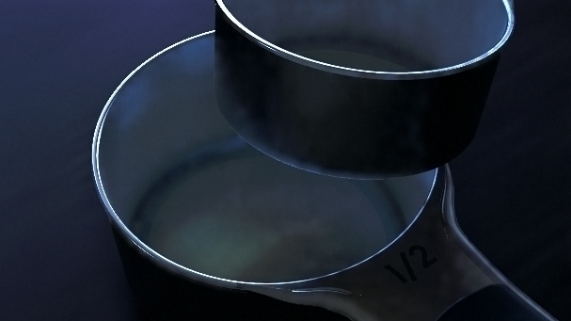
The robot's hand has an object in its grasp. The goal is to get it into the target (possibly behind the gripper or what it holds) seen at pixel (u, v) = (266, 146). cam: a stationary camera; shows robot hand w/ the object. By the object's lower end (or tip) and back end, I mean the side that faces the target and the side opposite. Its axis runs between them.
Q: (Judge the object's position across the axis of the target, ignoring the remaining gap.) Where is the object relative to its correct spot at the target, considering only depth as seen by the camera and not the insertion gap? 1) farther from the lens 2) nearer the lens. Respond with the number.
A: 1

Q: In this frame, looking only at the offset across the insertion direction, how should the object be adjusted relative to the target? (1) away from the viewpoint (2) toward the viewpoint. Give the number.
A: 2

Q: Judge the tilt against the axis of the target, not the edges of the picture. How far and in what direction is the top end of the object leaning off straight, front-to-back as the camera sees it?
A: 15.0° away from the camera

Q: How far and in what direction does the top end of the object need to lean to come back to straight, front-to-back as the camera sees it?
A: 15.0° toward the camera

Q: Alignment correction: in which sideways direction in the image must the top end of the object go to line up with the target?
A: Left

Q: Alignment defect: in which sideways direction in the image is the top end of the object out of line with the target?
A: Right
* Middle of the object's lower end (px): [344, 107]
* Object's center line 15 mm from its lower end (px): [355, 43]
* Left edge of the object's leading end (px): [213, 93]
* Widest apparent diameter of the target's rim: 337 px
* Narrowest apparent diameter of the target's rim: 251 px
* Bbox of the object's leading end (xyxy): [213, 40, 475, 183]
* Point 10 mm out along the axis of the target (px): [266, 113]
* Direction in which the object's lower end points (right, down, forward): [-0.09, 0.81, 0.58]
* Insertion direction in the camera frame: [0.03, 0.64, 0.77]
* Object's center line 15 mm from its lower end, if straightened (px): [347, 55]
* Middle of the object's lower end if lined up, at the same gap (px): [266, 113]
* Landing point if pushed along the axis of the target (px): [343, 140]
